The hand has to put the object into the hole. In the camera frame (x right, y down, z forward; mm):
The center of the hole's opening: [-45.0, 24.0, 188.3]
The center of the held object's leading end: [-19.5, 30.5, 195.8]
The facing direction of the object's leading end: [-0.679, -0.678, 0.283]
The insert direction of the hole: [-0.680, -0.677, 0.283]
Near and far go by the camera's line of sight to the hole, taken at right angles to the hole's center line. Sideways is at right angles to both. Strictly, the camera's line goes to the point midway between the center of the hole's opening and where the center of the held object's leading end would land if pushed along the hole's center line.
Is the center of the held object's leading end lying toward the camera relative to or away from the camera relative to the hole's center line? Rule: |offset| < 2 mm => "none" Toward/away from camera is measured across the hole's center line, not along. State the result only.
Away
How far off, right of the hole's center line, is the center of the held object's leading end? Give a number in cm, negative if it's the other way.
1.61
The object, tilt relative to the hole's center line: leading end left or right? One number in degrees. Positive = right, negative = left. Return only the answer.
0
